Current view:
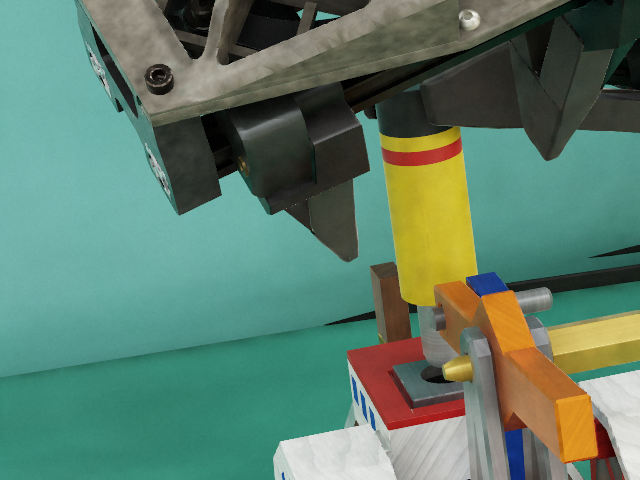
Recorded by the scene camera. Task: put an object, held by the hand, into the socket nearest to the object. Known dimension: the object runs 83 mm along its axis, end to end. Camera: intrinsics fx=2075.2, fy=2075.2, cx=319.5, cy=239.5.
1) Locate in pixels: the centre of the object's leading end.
(448, 359)
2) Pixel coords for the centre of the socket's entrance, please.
(446, 372)
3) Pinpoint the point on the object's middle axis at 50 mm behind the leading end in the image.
(427, 193)
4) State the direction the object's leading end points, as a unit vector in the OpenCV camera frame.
[0.14, 0.93, 0.34]
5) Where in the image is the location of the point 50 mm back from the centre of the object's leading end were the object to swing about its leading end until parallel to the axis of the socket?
(430, 193)
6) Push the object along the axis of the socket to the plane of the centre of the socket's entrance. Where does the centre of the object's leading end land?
(449, 365)
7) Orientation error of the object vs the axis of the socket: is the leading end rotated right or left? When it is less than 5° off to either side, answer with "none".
none
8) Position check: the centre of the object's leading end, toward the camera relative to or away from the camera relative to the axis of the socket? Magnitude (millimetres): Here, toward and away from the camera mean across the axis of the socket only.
away, 4.5 mm
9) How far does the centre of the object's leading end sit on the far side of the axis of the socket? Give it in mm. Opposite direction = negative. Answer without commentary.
+4.5
